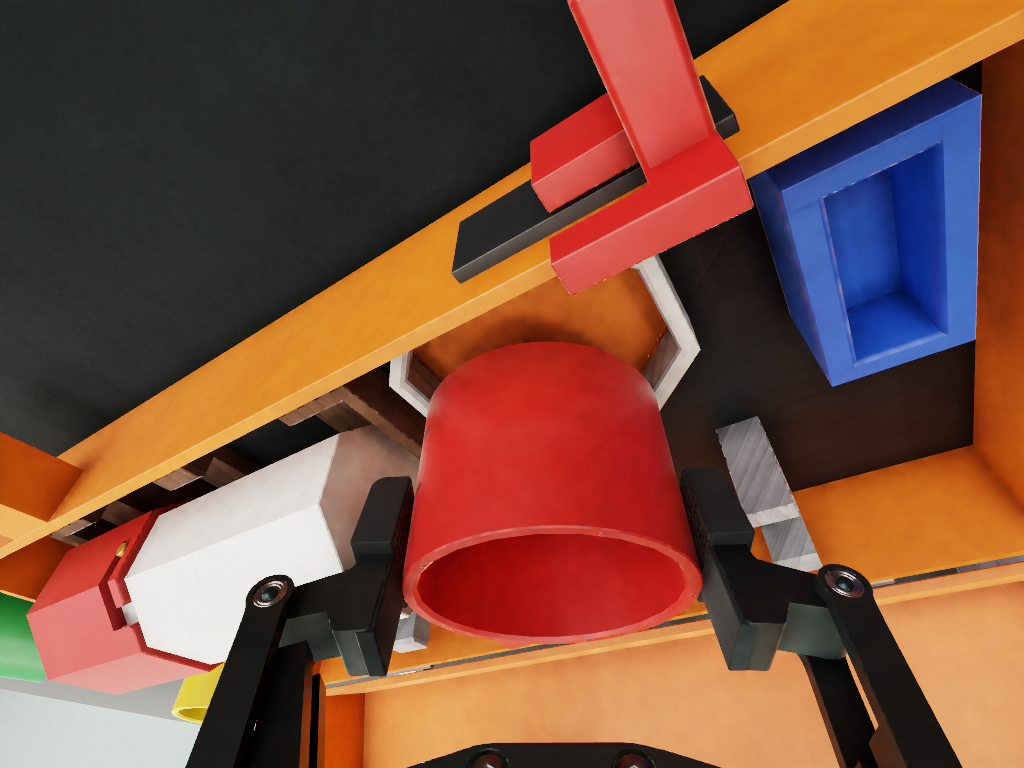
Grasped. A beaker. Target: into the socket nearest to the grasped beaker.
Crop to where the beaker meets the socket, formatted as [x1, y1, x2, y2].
[270, 160, 780, 670]
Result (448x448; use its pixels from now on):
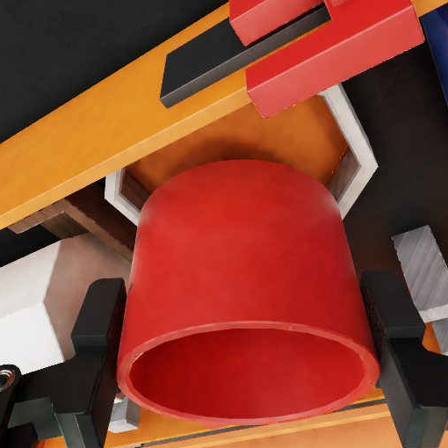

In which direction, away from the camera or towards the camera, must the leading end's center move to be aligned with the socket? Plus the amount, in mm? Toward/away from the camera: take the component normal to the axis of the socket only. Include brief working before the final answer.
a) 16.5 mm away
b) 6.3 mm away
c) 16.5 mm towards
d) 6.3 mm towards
Leading end at (238, 232), socket at (235, 183)
Gap along the axis ≈ 3.0 mm
Pushed straight in, it lands at (238, 224)
Its miss has a component of 41.1 px away from the camera
Scale that way ≈ 2.49 px/mm
Offset = 41.1 / 2.49 = 16.5 mm
Answer: c

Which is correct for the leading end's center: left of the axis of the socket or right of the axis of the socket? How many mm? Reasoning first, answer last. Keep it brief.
Leading end at (238, 232), socket at (235, 183)
Gap along the axis ≈ 3.0 mm
Pushed straight in, it lands at (238, 224)
Its miss has a component of 1.5 px right
Scale that way ≈ 3.68 px/mm
Offset = 1.5 / 3.68 = 0.4 mm
Answer: 0.4 mm right
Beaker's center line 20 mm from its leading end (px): (241, 295)
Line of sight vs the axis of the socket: 45°
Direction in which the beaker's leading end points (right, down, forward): [0.00, -0.73, 0.69]
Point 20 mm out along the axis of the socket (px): (237, 245)
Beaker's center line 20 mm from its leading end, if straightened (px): (241, 295)
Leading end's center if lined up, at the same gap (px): (235, 191)
